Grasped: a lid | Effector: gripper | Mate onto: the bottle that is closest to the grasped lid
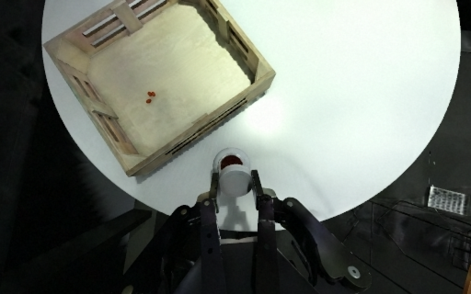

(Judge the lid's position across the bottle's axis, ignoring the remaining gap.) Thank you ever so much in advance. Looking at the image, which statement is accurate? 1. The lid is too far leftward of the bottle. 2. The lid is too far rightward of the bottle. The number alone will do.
2
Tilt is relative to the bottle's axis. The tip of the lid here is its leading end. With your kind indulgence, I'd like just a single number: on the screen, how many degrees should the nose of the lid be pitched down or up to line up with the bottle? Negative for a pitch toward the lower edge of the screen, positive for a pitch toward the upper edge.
-32°
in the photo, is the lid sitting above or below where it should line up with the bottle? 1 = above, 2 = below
2
